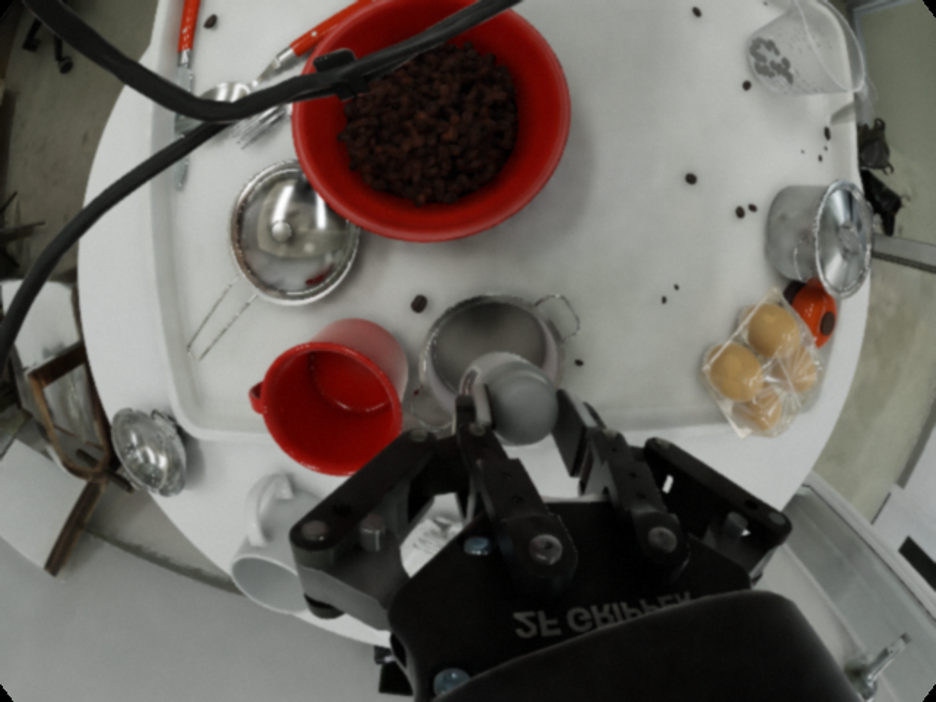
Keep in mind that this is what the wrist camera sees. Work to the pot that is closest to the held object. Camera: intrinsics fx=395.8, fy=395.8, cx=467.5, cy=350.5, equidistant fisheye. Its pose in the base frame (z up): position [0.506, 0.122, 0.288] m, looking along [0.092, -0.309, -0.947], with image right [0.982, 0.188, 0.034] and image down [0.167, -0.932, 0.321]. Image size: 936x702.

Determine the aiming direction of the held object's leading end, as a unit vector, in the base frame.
[0.02, -0.31, -0.95]
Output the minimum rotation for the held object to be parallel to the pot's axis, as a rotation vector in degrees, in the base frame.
[18, 1, 0]
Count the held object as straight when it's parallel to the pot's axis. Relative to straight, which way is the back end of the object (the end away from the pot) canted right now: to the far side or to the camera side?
Camera side
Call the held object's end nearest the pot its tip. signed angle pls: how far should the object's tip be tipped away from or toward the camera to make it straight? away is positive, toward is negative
-17°
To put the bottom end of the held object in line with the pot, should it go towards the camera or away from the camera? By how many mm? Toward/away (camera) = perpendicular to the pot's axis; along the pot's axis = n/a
0.1 mm away
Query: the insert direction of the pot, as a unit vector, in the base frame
[0.00, 0.00, -1.00]
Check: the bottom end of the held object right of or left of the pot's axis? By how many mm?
0.5 mm right
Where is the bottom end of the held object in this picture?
(500, 392)
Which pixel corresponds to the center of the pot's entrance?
(493, 367)
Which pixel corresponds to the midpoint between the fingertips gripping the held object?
(518, 406)
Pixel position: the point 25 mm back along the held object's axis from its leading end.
(507, 397)
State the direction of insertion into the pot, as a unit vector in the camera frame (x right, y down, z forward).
[-0.03, -0.32, 0.95]
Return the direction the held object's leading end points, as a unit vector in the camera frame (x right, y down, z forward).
[-0.07, -0.02, 1.00]
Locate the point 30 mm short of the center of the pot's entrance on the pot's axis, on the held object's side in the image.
(497, 386)
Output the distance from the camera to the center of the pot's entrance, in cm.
26.2 cm
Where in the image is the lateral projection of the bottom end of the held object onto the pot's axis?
(499, 392)
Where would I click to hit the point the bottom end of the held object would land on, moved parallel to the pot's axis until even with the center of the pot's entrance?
(493, 367)
